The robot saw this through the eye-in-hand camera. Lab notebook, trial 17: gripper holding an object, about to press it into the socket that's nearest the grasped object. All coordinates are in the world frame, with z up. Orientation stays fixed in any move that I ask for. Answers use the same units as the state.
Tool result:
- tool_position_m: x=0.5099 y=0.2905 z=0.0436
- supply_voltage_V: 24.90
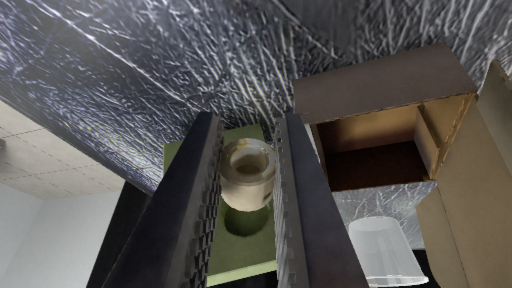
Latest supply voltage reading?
24.90 V
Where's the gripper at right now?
x=0.5099 y=0.2905 z=0.0436
